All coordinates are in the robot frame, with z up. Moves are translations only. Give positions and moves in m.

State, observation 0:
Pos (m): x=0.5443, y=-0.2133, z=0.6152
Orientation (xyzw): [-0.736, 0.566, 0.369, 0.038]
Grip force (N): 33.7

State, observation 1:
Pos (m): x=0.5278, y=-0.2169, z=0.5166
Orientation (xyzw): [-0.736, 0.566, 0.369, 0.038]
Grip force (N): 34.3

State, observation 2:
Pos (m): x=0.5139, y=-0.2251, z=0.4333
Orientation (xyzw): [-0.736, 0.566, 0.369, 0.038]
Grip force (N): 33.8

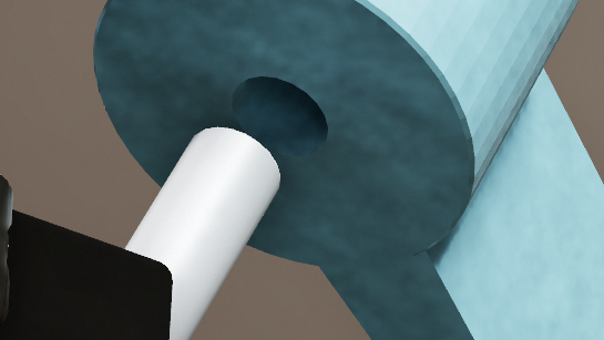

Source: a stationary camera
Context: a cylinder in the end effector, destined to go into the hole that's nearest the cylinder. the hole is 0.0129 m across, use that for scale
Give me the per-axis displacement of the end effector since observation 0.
x=-0.0304, y=-0.0118, z=-0.1819
